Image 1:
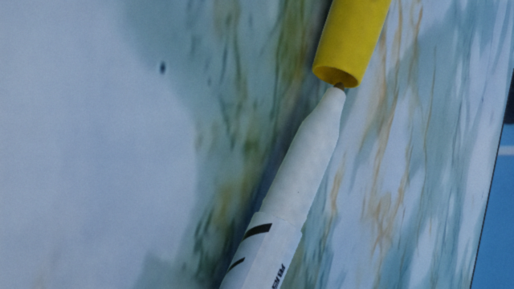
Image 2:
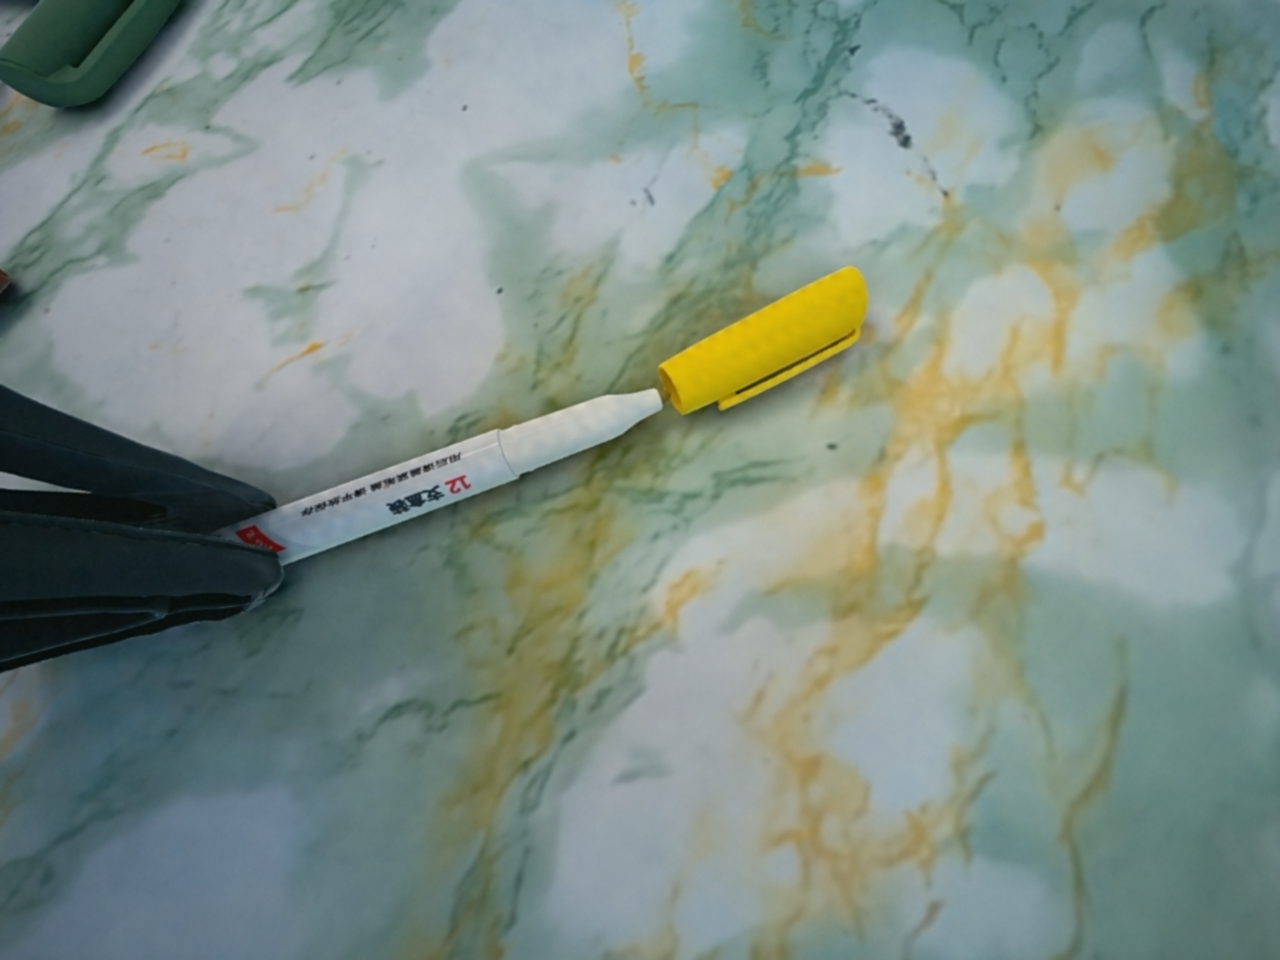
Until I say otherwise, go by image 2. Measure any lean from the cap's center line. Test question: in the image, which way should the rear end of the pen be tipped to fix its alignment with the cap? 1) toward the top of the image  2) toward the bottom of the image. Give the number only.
2

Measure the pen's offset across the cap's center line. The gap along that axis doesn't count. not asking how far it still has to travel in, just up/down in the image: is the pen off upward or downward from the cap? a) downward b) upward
a

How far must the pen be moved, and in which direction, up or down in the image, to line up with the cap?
0.6 mm up

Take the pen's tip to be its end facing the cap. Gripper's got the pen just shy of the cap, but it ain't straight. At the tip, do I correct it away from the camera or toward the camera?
Away

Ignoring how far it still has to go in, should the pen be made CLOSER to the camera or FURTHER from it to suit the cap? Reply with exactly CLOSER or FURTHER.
FURTHER

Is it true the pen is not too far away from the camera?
Yes
